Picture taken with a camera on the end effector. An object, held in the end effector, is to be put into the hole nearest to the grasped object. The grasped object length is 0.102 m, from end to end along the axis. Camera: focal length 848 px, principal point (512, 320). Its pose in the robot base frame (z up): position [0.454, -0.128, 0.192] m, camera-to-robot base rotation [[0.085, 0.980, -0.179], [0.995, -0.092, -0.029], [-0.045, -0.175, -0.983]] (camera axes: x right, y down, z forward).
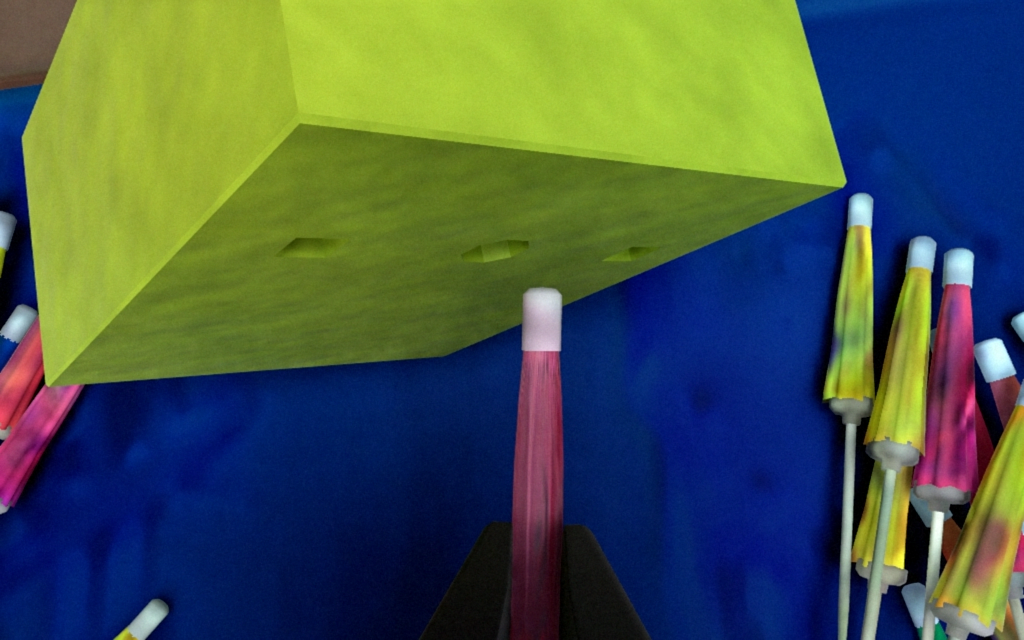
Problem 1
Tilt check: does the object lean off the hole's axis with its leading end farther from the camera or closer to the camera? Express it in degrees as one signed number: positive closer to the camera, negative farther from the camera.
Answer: 10
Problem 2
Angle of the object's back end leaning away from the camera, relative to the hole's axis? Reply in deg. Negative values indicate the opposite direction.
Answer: 10
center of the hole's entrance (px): (495, 251)
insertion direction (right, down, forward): [-0.19, -0.96, 0.18]
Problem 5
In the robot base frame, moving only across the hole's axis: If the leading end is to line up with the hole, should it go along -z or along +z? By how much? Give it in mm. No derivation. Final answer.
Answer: -z, 2.2 mm
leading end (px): (542, 287)
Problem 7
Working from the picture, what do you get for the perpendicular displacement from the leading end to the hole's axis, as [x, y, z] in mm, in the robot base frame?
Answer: [0.6, -5.1, -2.2]
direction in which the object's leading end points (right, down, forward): [0.02, -1.00, 0.01]
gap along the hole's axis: 6.6 mm
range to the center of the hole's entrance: 11.5 cm
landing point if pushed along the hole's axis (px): (532, 239)
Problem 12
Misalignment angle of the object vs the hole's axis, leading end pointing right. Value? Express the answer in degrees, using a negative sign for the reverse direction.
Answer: 13
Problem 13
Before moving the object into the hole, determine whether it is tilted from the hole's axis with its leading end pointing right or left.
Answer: right
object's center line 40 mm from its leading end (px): (535, 593)
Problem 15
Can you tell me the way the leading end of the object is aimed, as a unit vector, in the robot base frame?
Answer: [-0.98, 0.12, 0.17]
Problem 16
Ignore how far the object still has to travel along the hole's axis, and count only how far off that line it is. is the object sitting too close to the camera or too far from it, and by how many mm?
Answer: too close to the camera, 2.1 mm
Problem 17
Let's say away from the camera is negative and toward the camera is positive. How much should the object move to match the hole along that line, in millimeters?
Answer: -2.1 mm
